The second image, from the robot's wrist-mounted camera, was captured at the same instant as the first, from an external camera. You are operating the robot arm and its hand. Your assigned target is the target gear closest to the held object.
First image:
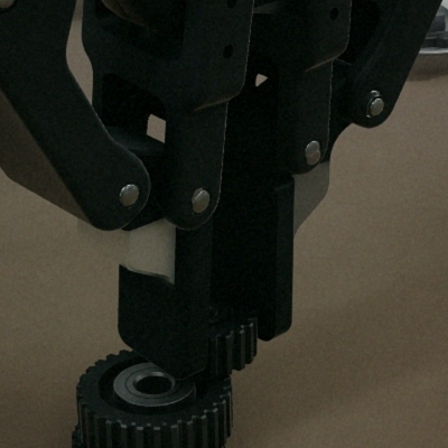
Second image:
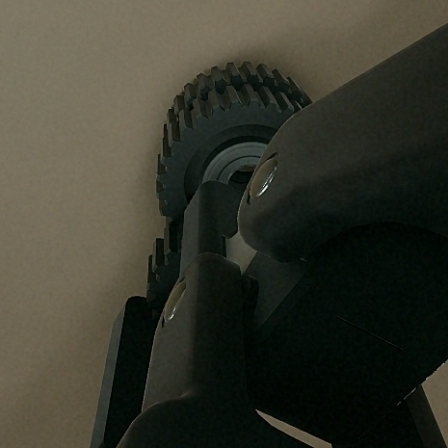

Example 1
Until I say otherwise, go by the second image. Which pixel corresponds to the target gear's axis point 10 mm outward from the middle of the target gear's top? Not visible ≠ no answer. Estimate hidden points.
(257, 212)
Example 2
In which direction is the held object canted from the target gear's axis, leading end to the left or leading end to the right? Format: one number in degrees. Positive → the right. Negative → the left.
0
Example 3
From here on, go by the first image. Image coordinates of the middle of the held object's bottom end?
(205, 351)
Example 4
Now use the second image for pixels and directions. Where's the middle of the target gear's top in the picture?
(249, 187)
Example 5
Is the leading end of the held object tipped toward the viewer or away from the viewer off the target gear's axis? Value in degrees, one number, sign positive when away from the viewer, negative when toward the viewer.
0
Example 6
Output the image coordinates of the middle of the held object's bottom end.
(210, 264)
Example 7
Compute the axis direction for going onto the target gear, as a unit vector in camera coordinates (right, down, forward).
[-0.15, -0.24, 0.96]
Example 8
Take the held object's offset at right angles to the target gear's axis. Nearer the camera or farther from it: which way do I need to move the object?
Nearer the camera.
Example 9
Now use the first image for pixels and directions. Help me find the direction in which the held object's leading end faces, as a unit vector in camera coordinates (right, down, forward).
[0.03, 0.92, 0.39]
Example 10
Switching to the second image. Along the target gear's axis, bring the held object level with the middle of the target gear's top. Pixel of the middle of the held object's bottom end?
(210, 262)
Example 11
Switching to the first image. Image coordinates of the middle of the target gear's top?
(153, 382)
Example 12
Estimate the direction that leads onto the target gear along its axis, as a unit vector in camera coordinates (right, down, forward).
[0.04, 0.92, 0.38]
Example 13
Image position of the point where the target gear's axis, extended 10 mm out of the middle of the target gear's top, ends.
(151, 341)
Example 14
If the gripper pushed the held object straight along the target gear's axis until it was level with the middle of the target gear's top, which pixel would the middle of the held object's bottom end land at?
(205, 353)
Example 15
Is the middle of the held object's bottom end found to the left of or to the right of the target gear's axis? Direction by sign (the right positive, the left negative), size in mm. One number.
11.3
